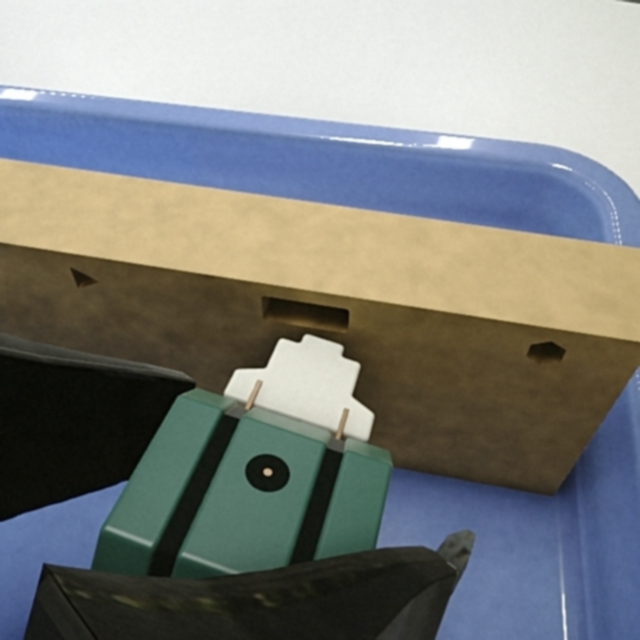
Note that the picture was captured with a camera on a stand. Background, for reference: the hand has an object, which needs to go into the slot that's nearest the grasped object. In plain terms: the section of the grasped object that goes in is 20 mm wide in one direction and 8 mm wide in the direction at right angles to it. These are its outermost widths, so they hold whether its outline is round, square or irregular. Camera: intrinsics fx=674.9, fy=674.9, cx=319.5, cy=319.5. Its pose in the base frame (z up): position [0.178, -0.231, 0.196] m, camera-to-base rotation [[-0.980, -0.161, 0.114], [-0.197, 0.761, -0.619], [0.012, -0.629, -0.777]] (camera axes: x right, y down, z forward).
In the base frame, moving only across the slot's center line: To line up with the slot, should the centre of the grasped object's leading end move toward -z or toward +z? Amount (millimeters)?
+z, 6.9 mm

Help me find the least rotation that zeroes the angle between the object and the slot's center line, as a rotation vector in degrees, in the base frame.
[-12, 0, 4]

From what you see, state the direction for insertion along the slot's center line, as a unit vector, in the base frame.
[0.00, -1.00, 0.00]

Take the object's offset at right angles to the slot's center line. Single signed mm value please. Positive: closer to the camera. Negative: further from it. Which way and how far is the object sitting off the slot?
-6.1

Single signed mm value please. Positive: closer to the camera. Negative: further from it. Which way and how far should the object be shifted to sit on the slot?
6.1

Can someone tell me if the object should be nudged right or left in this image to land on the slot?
It should be nudged left.

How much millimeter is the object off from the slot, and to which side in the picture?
6.0 mm to the right

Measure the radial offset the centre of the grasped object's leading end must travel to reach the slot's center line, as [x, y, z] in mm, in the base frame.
[5.1, 0.0, 6.9]

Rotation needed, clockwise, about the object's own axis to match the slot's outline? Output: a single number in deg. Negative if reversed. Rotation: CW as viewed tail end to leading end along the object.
-7.8

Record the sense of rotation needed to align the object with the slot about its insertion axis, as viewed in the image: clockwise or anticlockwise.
anticlockwise

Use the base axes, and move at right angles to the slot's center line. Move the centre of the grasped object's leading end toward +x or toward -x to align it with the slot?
+x

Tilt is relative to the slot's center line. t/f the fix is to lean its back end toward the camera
false

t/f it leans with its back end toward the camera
true
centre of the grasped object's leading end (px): (321, 350)
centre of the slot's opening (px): (305, 314)
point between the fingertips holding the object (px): (291, 492)
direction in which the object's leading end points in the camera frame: [0.25, -0.61, 0.75]
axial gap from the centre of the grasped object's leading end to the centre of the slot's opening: 4.5 mm
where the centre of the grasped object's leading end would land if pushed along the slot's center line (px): (325, 335)
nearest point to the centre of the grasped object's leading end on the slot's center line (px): (301, 329)
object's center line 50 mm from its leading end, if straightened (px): (273, 551)
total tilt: 12.1°
